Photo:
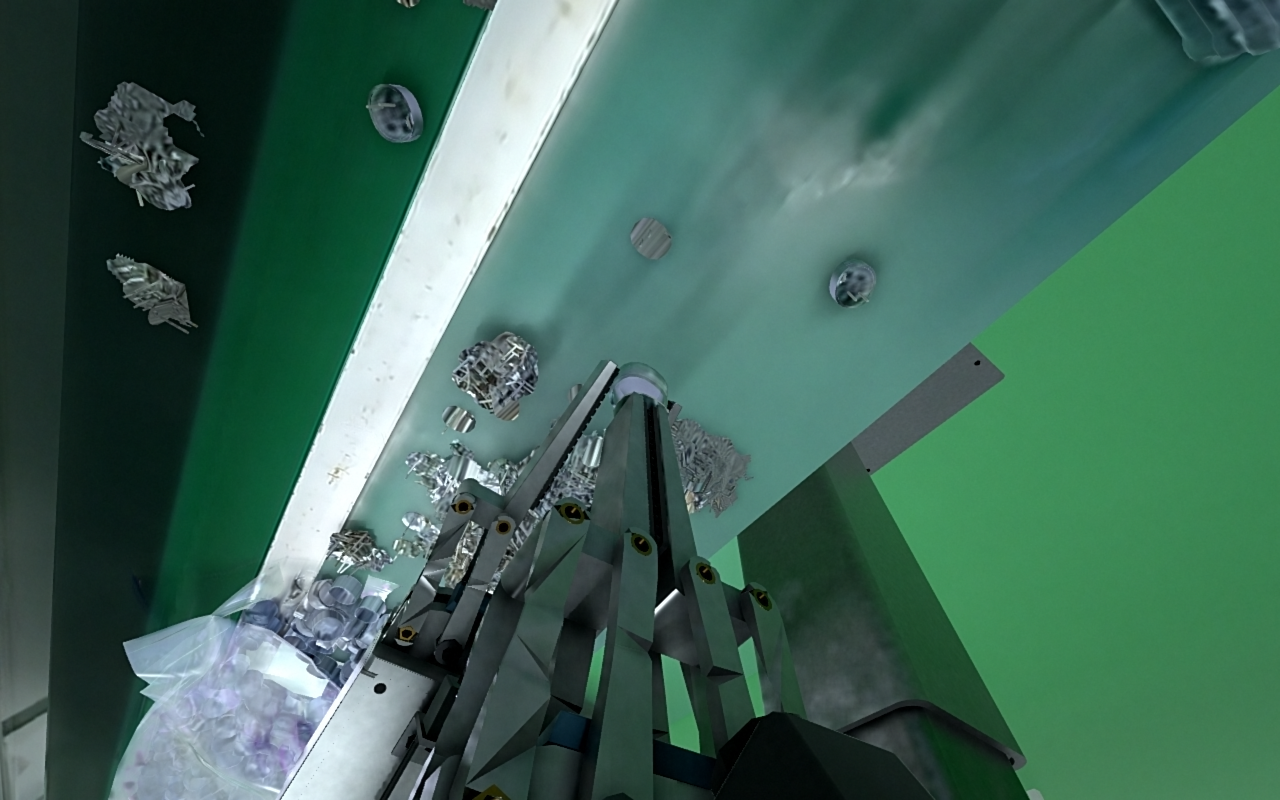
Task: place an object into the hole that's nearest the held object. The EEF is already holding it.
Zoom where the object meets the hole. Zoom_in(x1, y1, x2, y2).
zoom_in(580, 360, 690, 470)
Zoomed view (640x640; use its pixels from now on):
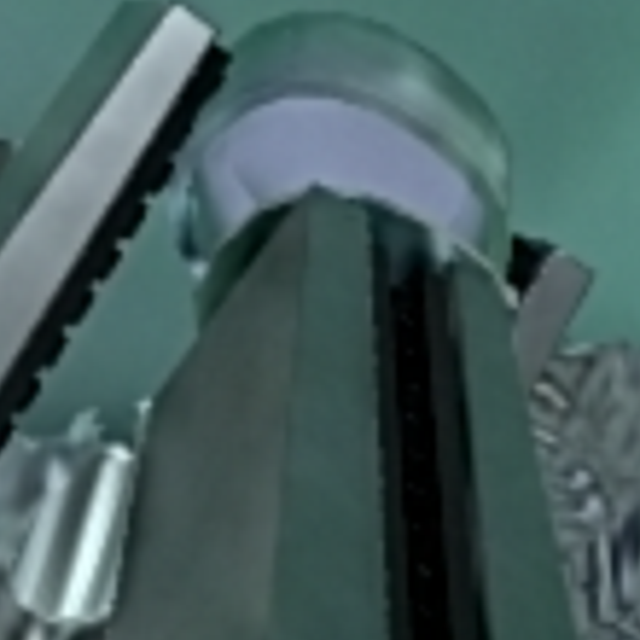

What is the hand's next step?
Tilt the object's rear end 4° left, pivoting on its leading end. Shift the object 2.1 mm left. Then slide it straight in.
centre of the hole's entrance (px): [338, 229]
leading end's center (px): [356, 319]
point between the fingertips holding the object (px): [324, 370]
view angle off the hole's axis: 31°
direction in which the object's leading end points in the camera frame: [-0.02, -0.50, 0.87]
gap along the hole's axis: 12.6 mm
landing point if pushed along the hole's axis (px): [365, 230]
